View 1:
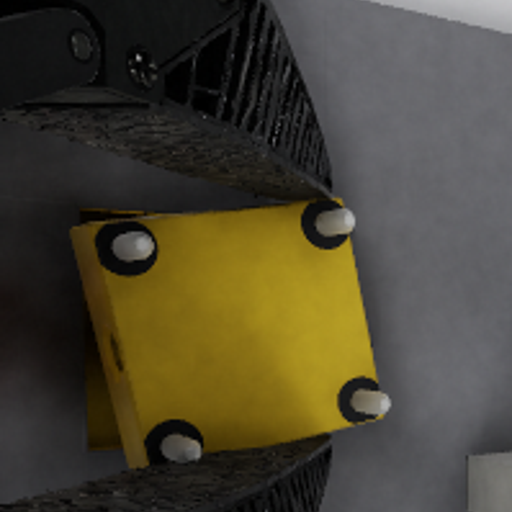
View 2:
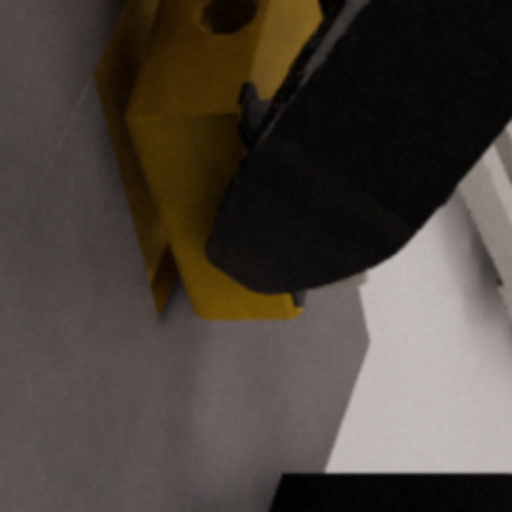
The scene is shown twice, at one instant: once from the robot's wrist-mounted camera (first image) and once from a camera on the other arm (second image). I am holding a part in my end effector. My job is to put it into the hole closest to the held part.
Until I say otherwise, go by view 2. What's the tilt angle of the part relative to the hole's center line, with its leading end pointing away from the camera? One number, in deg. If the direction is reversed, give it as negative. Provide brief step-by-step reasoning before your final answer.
Leading end at x=188, y=119
10 mm back along its center line: x=245, y=118
If it were straight, that would be at x=245, y=117
The difference has a component of 0.2 px away from the camera
At about 1.9 px/mm, that's 0.2 / 1.9 = 0.1 mm
Its tail end leans asin(0.1 / 10) = 1° that way, so its leading end points toward the camera
=> -1

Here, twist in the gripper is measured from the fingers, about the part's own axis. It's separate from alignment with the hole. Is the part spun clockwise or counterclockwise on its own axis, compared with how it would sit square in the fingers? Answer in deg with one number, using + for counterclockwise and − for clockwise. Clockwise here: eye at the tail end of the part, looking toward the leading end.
12

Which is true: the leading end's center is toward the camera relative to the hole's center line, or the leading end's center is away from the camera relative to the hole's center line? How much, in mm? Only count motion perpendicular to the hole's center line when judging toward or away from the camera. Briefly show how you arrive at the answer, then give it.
View 2: leading end at x=188, y=119, hole at x=167, y=118
View 1: leading end at x=222, y=329, hole at x=214, y=330
Let g be the gap along the axis, d the offset away from view 2's camera, and s the offset downward in view 2
s ≈ 0.3 mm
In view 2 it looks 3.5 mm out along the axis: 0.94 g + 0.34 d = 3.5
In view 1 it looks -0.3 mm across the axis (down is positive): -0.87 d + 0.5 s = -0.3
Solving: g = 3.5 mm, d = 0.5 mm
=> Away, 0.5 mm

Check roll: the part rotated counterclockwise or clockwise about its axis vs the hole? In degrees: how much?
Counterclockwise, 11°
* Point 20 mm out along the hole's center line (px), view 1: x=245, y=332
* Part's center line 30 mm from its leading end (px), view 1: x=273, y=331
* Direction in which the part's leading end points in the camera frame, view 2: [-0.95, -0.06, 0.29]
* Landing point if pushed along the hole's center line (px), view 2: x=168, y=120
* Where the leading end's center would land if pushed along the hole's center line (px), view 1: x=217, y=329

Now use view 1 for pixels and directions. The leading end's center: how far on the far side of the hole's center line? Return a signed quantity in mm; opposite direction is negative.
0.6
